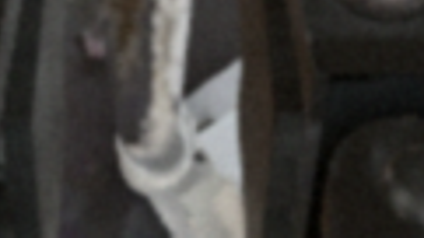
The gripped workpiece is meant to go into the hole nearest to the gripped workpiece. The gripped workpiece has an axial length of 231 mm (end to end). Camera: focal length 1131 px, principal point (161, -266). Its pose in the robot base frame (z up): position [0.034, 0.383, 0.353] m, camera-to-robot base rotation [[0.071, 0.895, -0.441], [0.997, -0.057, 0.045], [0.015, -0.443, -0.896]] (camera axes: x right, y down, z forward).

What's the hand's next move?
Tilt the gripped workpiece's top 3° toward the bottom of the picture, pivoting on its bottom. Move the gripped workpiece 2.6 mm right and 2.6 mm toward the bottom of the picture. Then push it straight in.
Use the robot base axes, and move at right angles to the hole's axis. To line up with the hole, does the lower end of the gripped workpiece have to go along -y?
no
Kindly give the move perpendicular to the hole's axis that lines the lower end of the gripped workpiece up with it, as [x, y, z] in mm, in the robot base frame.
[2.8, 2.4, 0.0]
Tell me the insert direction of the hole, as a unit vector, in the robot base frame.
[0.00, 0.00, -1.00]
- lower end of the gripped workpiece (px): (146, 125)
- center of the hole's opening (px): (157, 137)
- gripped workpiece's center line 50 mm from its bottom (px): (146, 80)
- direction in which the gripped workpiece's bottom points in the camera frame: [-0.01, 0.49, 0.87]
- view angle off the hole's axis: 7°
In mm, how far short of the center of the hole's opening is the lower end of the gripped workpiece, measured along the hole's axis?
Can't tell exactly when looking along the axis: roughly 0 to 23 mm. A look from the side would help.
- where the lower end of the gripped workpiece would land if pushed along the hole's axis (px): (146, 126)
